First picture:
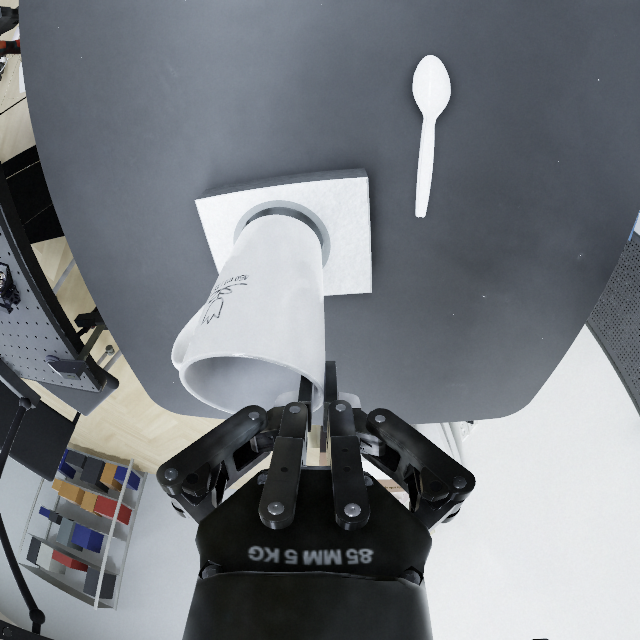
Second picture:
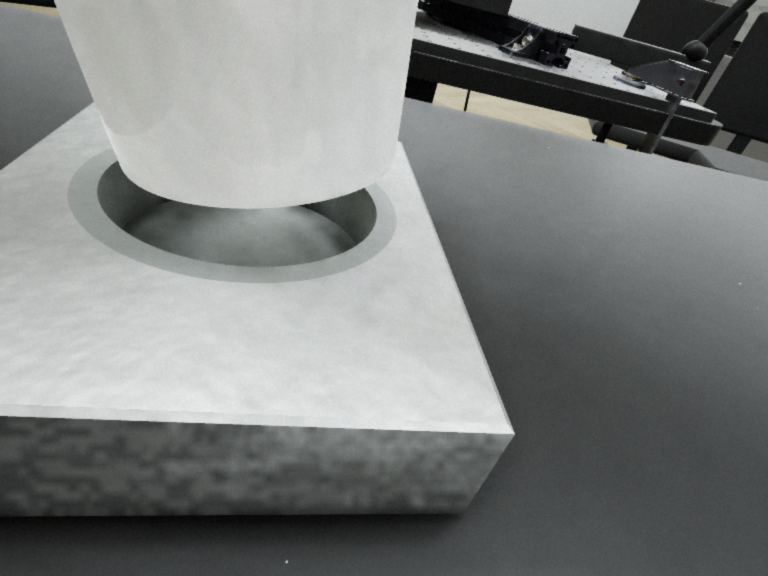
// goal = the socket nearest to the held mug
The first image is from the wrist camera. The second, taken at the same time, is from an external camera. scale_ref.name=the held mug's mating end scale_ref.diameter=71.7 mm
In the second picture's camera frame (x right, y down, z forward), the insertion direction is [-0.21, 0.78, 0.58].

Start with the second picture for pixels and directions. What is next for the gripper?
Tilt the held mug's rear end 9° to the right and 3° nearer to the camera, pivoting on its leading end. Shift the held mug 3.8 mm to the left and 1.3 mm further from the camera. Then push it straight in.
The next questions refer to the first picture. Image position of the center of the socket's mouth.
(281, 246)
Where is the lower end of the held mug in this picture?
(279, 249)
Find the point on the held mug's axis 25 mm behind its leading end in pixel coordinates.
(275, 269)
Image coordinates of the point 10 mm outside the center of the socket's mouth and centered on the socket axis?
(279, 251)
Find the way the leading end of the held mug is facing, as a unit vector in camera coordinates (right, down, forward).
[0.04, -0.78, 0.62]
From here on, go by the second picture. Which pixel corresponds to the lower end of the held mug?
(266, 153)
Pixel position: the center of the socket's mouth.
(249, 190)
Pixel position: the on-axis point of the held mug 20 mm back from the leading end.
(257, 71)
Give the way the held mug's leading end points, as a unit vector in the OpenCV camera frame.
[-0.05, 0.81, 0.59]
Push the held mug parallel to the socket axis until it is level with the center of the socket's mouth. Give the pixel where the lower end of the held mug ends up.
(263, 194)
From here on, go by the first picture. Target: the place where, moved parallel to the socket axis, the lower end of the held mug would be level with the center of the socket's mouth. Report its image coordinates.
(281, 242)
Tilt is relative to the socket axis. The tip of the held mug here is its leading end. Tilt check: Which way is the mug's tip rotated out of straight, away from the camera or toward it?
The tip is rotated 9° toward the camera.
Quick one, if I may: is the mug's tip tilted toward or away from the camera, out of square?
Toward
